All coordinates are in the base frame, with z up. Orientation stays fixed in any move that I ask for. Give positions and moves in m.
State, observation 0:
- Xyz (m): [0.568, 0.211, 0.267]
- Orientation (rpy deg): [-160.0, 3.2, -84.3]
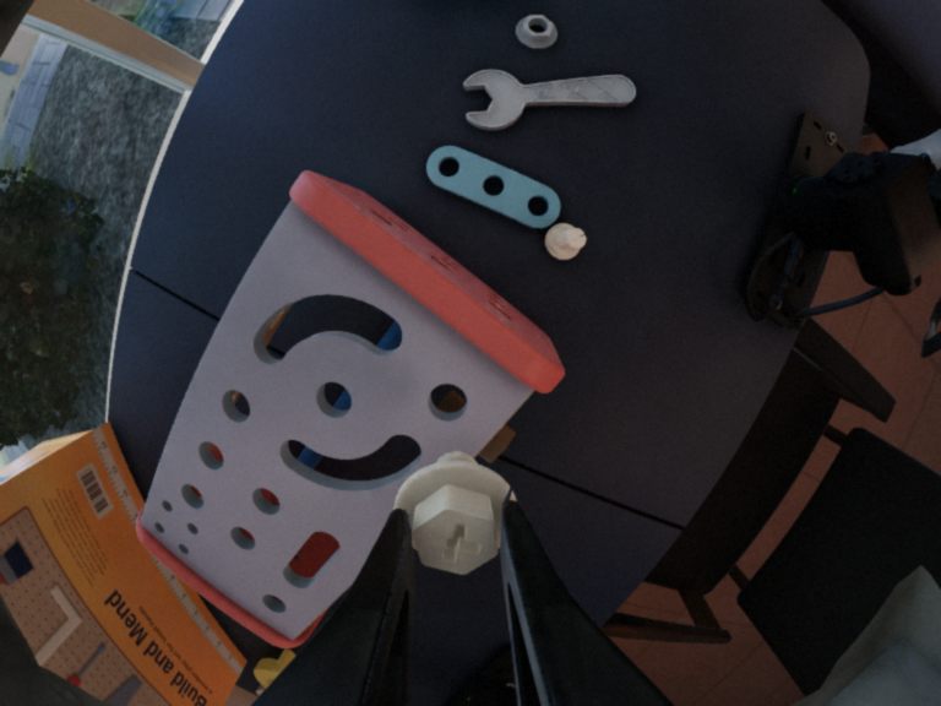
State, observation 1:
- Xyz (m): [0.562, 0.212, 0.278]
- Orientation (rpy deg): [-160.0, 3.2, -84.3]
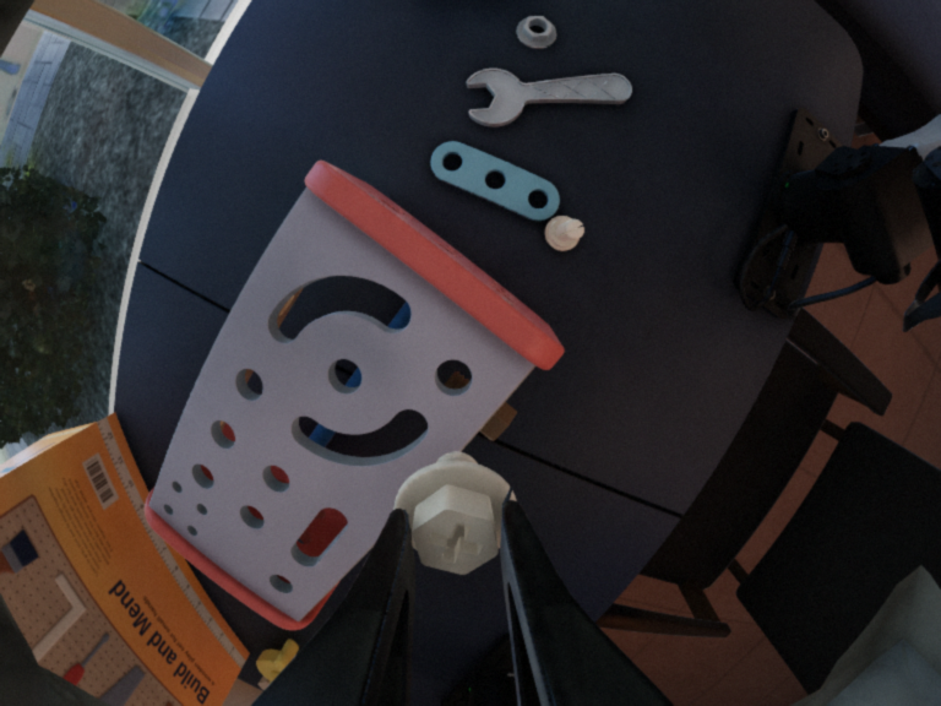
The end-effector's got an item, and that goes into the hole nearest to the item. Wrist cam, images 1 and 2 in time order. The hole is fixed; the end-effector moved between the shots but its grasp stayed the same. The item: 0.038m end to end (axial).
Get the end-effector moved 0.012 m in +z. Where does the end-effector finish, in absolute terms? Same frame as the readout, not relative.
[0.562, 0.212, 0.290]
